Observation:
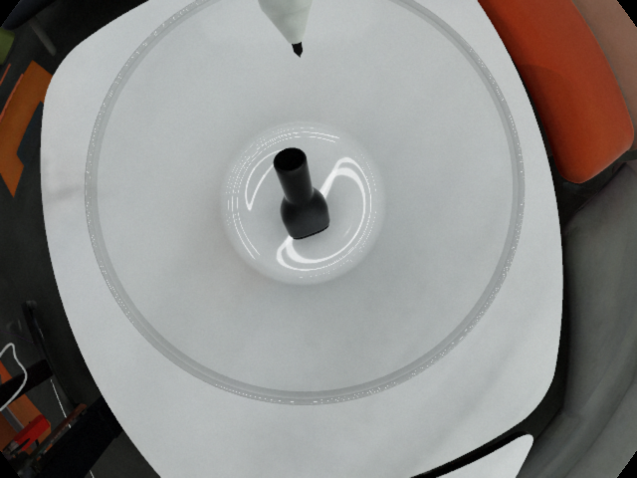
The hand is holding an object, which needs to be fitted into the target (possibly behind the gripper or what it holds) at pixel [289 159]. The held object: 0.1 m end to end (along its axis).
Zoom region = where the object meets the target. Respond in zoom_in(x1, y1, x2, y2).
zoom_in(190, 0, 440, 250)
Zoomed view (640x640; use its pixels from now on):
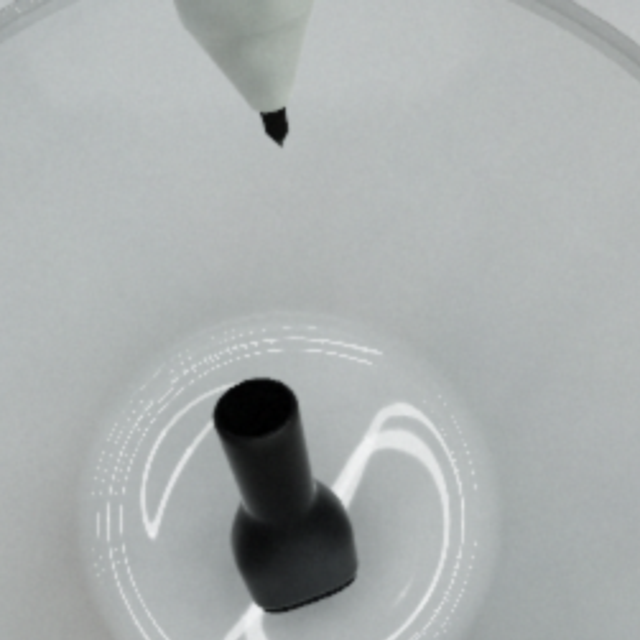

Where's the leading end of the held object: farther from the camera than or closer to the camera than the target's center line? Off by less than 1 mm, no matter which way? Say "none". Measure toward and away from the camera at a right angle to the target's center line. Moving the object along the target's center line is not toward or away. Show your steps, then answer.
Leading end at (281, 147), target at (254, 408)
Gap along the axis ≈ 33.8 mm
Pushed straight in, it lands at (327, 414)
Its miss has a component of 23.3 px closer to the camera
Scale that way ≈ 6.41 px/mm
Offset = 23.3 / 6.41 = 3.6 mm
=> Closer

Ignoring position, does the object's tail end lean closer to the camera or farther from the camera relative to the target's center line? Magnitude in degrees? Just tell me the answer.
Closer, 14°

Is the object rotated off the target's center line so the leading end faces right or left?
Right

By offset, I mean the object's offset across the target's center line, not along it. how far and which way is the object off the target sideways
8.0 mm right
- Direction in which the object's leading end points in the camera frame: [0.10, 0.15, 0.98]
